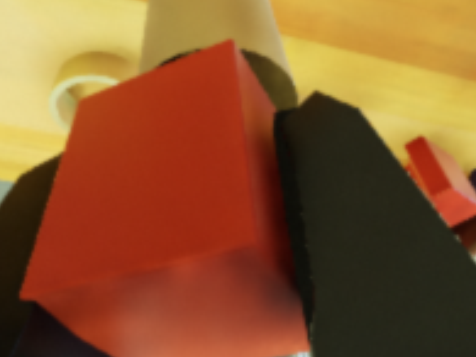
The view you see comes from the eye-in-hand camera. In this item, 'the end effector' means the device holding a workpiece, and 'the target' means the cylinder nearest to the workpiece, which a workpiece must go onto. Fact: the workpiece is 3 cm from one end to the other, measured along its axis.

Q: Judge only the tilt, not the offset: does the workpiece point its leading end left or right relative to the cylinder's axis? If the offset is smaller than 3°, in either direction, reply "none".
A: none
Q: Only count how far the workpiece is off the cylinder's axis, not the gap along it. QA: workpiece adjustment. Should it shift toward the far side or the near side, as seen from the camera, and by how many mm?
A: Near side, 2 mm
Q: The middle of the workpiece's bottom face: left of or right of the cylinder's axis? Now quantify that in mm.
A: 4 mm left
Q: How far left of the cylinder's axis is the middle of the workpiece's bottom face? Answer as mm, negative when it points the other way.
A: 4
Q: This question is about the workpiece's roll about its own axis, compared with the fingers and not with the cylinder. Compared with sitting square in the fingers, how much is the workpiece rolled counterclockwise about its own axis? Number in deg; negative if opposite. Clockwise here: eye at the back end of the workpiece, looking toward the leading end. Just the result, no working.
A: 10.5
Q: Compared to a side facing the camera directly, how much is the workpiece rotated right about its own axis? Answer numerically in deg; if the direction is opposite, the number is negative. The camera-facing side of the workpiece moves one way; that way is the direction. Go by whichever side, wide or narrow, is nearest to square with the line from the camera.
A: -28.0
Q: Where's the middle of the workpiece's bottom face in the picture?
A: (193, 121)
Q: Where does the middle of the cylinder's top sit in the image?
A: (215, 109)
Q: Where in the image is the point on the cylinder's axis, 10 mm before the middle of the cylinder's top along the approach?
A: (219, 158)
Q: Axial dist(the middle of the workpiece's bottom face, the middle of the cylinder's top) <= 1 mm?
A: Yes
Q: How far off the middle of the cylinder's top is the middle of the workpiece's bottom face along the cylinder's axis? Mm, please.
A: 1 mm
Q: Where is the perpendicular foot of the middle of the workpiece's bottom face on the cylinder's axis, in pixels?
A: (216, 112)
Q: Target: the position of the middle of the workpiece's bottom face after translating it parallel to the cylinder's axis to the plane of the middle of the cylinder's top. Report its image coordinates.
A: (192, 119)
